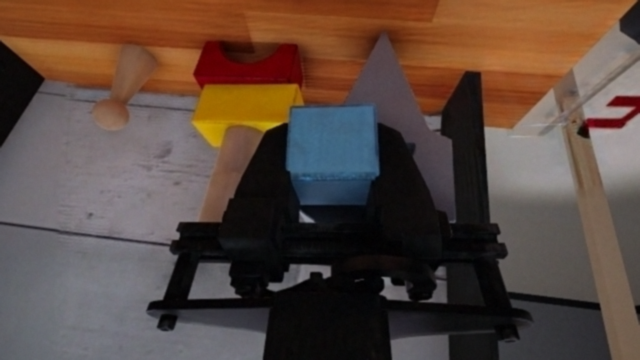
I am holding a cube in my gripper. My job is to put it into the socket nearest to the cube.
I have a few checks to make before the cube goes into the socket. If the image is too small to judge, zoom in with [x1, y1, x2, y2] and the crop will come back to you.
[240, 40, 510, 310]
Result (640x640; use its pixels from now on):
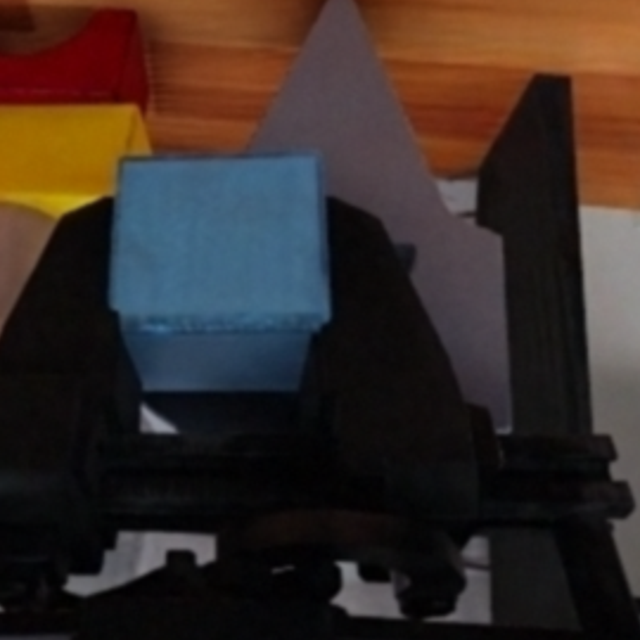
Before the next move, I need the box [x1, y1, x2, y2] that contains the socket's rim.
[218, 239, 416, 407]
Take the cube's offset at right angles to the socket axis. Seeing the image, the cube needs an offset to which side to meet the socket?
The right
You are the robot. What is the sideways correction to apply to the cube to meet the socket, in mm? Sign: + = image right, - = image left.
+17 mm
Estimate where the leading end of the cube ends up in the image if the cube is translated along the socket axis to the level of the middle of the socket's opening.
(229, 334)
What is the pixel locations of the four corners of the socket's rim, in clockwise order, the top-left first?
(237, 239), (416, 243), (416, 407), (218, 393)
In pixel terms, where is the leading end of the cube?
(224, 315)
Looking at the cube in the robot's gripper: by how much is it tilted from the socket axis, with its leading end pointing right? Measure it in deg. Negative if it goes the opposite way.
-5
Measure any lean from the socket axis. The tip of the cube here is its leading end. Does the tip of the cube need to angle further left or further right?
Further right
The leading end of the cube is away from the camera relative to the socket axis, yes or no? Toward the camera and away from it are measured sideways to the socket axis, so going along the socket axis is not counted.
No
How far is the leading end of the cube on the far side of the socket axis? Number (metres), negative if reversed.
-0.001
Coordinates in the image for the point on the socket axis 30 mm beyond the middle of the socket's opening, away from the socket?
(319, 226)
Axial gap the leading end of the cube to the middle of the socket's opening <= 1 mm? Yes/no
No
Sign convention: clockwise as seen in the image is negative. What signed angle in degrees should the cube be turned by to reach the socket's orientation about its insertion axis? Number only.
-6
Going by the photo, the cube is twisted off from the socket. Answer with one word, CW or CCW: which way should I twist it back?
CW
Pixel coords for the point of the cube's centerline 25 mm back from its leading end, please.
(218, 249)
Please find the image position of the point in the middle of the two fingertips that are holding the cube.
(222, 249)
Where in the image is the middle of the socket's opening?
(319, 316)
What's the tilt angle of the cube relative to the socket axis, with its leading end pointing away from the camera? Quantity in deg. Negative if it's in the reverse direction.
4
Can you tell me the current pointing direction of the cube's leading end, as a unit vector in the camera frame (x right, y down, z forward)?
[0.08, 0.37, 0.93]
